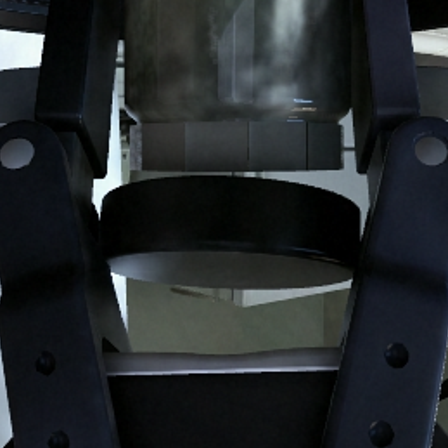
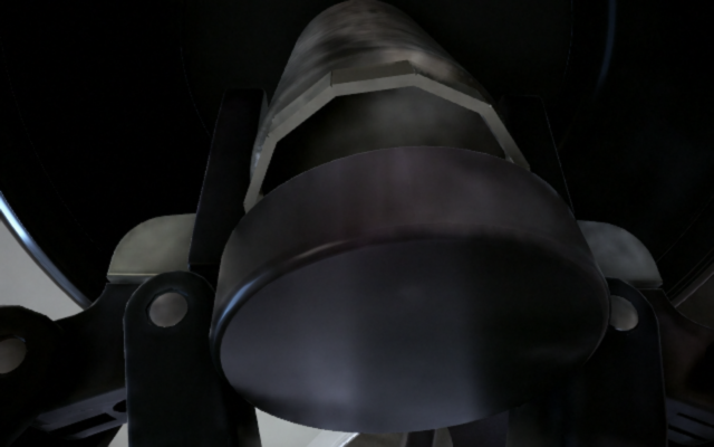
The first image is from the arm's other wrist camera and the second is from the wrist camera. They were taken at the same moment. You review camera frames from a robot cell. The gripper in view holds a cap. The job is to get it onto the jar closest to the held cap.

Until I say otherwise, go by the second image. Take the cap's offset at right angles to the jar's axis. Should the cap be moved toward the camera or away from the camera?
toward the camera

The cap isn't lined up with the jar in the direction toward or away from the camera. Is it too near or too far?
Too far

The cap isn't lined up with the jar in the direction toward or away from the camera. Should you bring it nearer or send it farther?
Nearer

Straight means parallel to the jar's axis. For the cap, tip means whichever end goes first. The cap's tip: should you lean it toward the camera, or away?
away

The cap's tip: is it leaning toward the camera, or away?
toward
